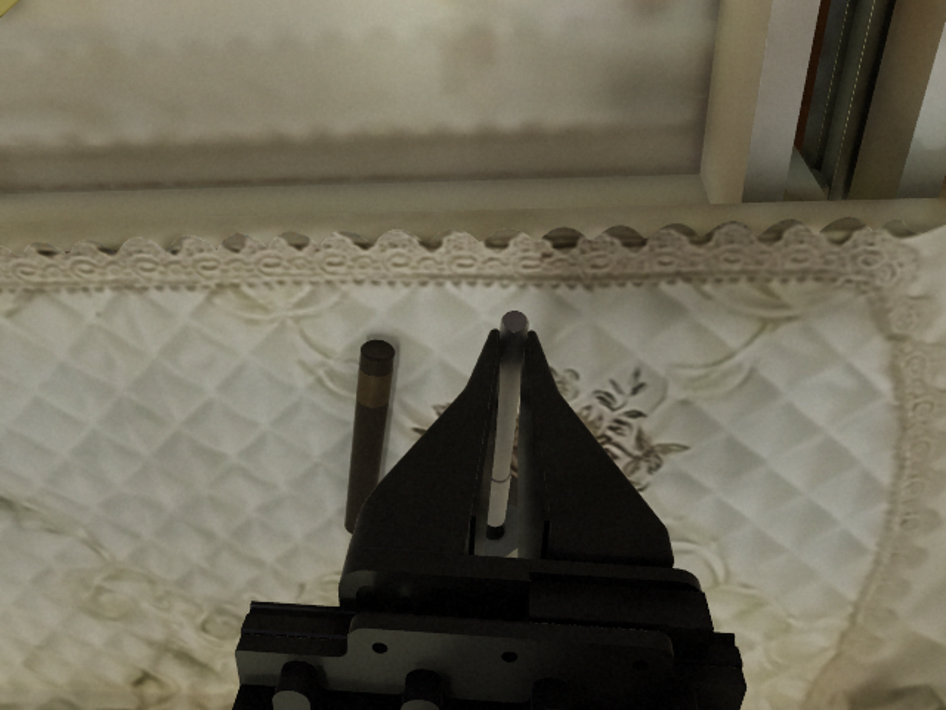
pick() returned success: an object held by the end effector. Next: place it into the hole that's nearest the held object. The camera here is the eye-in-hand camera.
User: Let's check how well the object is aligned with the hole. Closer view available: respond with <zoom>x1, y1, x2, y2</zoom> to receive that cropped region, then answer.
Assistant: <zoom>420, 460, 570, 610</zoom>
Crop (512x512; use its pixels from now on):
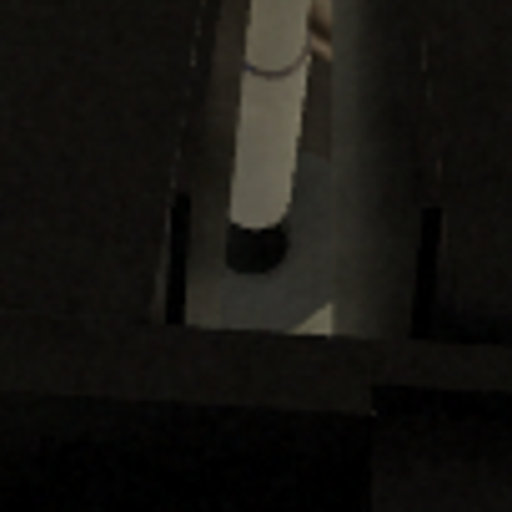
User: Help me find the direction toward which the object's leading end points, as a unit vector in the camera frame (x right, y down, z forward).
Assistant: [-0.01, 0.49, 0.87]
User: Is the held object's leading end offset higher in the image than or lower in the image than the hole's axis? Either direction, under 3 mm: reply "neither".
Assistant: neither
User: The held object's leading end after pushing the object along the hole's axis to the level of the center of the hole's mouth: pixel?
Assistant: (252, 231)
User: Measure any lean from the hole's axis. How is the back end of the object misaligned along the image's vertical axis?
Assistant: Tilted up
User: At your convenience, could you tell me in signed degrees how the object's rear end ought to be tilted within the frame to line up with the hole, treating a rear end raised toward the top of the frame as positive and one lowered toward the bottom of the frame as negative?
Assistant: -6°
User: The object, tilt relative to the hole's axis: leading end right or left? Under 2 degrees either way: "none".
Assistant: none
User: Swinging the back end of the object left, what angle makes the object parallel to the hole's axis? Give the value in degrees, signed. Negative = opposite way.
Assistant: 1
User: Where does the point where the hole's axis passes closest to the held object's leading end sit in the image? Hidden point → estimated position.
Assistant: (253, 197)
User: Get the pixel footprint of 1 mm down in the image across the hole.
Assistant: 8.1
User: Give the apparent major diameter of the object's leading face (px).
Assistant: 70 px
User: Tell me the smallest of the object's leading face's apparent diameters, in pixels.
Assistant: 68 px
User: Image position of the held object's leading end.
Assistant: (254, 194)
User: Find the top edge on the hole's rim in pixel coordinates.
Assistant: (250, 193)
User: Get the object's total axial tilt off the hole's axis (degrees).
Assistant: 6 degrees
